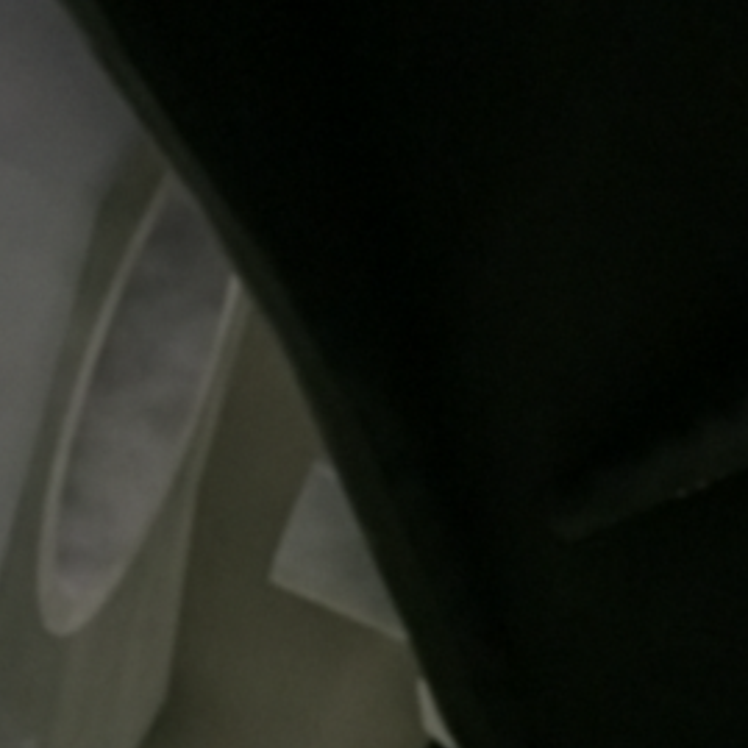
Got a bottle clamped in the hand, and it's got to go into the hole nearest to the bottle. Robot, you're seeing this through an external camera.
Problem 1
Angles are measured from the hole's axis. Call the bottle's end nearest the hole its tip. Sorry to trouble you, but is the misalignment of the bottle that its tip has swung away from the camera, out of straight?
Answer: No

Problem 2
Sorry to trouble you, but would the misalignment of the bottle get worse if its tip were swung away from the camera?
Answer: No

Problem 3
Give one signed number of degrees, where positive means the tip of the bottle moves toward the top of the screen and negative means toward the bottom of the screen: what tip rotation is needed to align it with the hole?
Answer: -5

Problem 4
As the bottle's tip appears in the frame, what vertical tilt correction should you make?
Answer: Tip tilted down

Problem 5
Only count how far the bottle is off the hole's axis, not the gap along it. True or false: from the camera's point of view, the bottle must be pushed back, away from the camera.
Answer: False

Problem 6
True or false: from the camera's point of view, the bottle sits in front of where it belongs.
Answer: False
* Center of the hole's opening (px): (152, 372)
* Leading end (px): (317, 477)
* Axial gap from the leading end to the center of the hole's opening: 8 mm
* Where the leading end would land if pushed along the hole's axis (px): (159, 418)
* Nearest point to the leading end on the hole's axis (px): (316, 433)
